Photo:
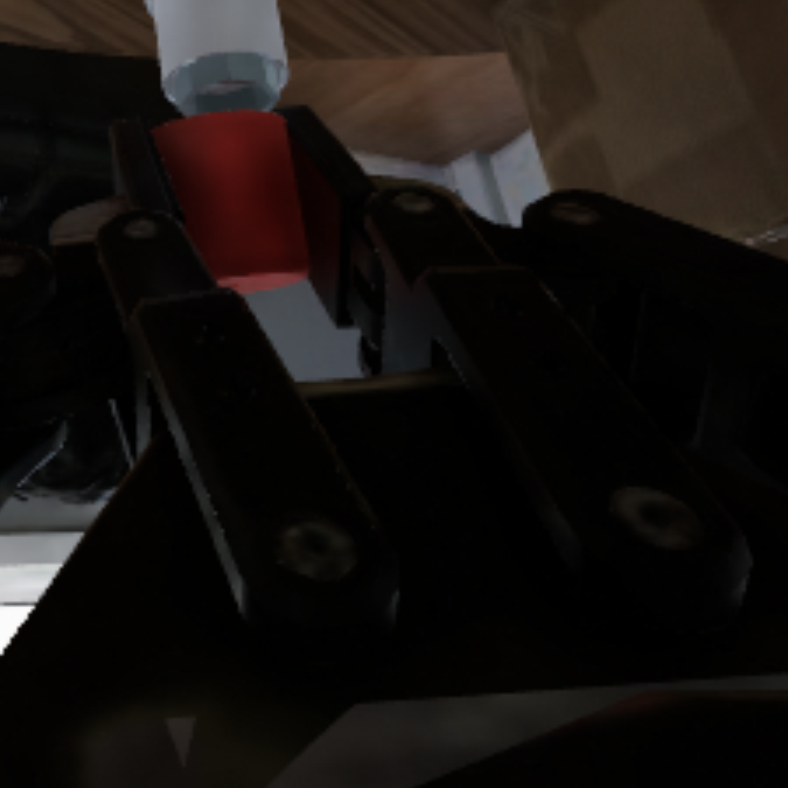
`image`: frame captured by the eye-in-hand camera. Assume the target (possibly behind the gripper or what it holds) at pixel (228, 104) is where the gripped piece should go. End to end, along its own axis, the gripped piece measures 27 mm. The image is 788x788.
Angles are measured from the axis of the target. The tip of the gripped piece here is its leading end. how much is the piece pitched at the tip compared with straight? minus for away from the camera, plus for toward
+9°

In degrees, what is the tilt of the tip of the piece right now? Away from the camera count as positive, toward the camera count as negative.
-9°

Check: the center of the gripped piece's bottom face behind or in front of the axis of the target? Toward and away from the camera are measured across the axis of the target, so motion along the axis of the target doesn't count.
In front

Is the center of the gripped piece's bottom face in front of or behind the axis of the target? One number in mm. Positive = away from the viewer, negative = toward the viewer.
-6

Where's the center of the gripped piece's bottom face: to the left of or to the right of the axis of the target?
Left

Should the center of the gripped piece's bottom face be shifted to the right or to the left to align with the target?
Right
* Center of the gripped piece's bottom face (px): (211, 134)
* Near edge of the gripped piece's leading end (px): (208, 112)
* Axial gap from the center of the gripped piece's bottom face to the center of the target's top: 8 mm
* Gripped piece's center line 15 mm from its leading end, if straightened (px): (222, 214)
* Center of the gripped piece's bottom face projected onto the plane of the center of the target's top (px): (206, 92)
